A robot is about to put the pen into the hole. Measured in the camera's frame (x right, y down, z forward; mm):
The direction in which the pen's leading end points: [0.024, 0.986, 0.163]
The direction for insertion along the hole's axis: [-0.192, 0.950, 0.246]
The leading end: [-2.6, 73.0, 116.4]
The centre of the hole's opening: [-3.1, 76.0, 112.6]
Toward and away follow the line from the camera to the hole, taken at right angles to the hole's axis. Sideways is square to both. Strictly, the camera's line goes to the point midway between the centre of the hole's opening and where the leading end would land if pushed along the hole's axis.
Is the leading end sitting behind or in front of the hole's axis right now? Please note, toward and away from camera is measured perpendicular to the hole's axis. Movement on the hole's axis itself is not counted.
behind

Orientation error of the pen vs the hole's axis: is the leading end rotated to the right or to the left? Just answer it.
right

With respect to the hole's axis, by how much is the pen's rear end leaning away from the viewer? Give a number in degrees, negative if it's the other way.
3
